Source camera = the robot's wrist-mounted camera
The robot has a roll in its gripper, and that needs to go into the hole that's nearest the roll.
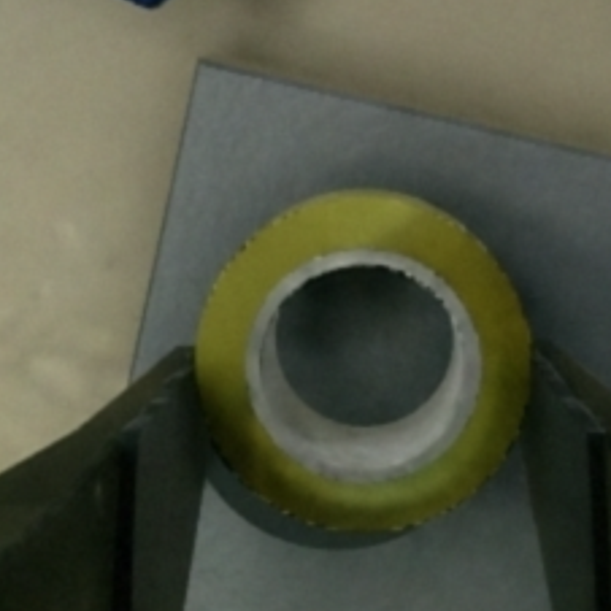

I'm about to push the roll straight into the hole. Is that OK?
Not yet. Swing the roll's rear end 6° to the far side, pivoting on its leading end. Shift the roll 0.005 m left and 0.017 m to the far side. Then slide it straight in.
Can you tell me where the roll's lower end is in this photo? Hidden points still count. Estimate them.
(364, 338)
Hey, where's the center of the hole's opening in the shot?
(337, 409)
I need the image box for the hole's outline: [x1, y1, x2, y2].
[186, 262, 488, 549]
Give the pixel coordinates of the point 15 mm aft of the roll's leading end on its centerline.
(363, 362)
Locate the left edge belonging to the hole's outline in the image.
(186, 410)
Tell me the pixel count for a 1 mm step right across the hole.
5.7
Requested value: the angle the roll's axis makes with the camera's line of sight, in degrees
13°
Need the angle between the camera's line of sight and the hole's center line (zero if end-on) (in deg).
24°
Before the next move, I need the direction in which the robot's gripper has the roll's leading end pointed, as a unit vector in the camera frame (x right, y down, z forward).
[0.03, -0.02, 1.00]
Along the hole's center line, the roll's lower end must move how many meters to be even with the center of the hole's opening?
0.011 m
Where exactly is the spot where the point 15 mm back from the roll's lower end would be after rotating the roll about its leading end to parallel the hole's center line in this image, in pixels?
(366, 373)
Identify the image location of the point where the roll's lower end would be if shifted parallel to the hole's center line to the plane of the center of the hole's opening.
(362, 316)
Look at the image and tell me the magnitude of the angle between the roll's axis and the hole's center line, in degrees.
6°
